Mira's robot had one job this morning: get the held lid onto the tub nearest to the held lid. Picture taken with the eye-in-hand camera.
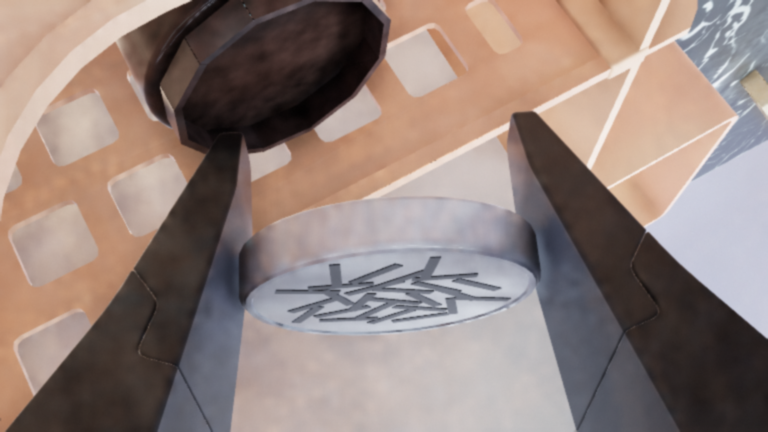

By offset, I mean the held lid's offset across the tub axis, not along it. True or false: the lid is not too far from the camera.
False

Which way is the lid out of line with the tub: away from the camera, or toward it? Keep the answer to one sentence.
It is out of line away from the camera.

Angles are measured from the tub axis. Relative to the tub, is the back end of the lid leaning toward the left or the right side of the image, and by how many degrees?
Toward the left side, 26 degrees
